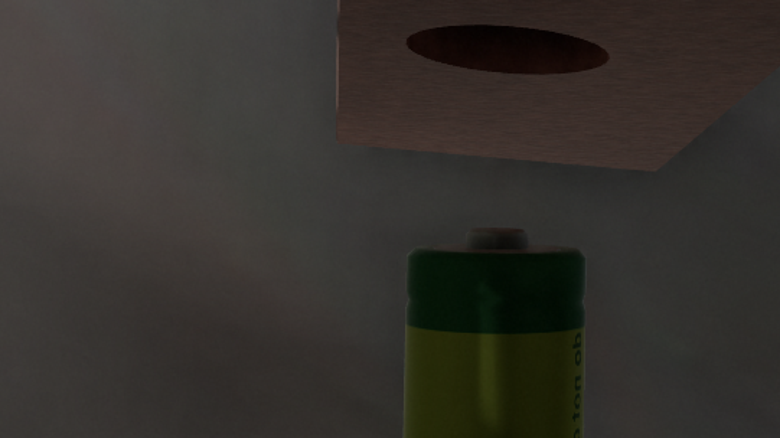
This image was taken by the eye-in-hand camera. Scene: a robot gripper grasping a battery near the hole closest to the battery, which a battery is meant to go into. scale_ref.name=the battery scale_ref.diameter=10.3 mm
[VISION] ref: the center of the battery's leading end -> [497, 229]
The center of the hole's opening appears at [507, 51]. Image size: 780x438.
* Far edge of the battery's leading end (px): [496, 224]
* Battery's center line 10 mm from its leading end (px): [494, 405]
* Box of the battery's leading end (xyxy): [408, 224, 586, 234]
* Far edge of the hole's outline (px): [506, 73]
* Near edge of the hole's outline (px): [509, 26]
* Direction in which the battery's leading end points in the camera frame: [0.02, -1.00, 0.06]
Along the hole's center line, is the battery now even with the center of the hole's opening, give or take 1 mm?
No
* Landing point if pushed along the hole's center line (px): [509, 70]
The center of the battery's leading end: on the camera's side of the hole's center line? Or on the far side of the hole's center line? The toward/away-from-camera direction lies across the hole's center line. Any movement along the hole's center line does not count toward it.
Far side
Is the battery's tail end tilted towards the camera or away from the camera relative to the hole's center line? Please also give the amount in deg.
Away, 11°
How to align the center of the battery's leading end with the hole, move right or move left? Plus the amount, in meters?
Left, 0.0002 m
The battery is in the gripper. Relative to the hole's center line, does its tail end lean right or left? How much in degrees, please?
Right, 3°
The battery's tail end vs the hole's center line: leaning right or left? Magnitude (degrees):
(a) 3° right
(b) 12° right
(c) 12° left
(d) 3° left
a
